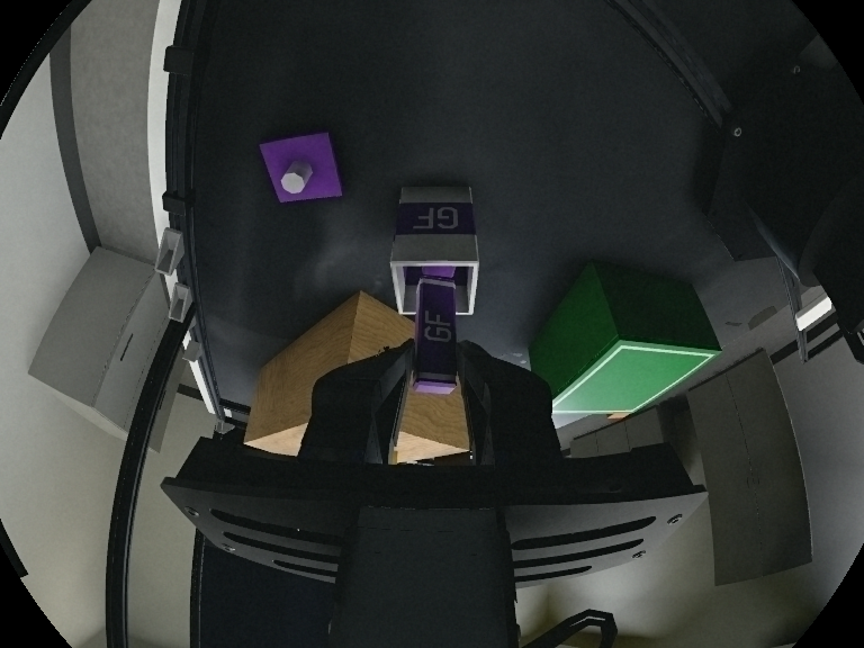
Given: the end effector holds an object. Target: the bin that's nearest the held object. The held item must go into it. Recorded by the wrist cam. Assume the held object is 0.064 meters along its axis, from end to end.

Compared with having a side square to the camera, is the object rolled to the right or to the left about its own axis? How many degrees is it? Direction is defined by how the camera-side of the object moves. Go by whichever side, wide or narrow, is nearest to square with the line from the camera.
13° right
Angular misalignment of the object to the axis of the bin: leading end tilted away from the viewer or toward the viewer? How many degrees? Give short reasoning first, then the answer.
Leading end at x=435, y=282
50 mm back along its center line: x=434, y=363
If it were straight, that would be at x=434, y=359
The difference has a component of 3.9 px away from the viewer
At about 0.95 px/mm, that's 3.9 / 0.95 = 4.1 mm
Its back end leans asin(4.1 / 50) = 5° that way, so its leading end points toward the viewer
Answer: 5° toward
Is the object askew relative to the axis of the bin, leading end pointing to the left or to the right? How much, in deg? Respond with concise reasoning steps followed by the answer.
Leading end at x=435, y=282
50 mm back along its center line: x=434, y=363
If it were straight, that would be at x=434, y=359
The difference has a component of 0.5 px to the right
At about 2.02 px/mm, that's 0.5 / 2.02 = 0.2 mm
Its back end leans asin(0.2 / 50) = 0° that way
Answer: 0°
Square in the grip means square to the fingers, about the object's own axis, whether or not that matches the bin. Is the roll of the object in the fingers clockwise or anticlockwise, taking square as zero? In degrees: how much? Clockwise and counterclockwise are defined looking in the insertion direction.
14° clockwise
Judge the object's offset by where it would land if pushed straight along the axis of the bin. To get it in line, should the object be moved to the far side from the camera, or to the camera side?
To the far side from the camera, 11.6 mm.
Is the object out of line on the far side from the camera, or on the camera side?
On the camera side, 11.6 mm.
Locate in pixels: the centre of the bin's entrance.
x=435, y=291
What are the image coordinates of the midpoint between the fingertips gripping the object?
x=436, y=349
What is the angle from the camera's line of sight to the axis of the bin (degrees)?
50
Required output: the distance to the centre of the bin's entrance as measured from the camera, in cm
20.4 cm
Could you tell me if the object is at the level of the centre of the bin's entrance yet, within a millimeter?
no
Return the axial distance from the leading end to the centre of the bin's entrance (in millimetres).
3.7
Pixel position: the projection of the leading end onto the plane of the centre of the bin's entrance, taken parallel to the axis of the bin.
x=435, y=278
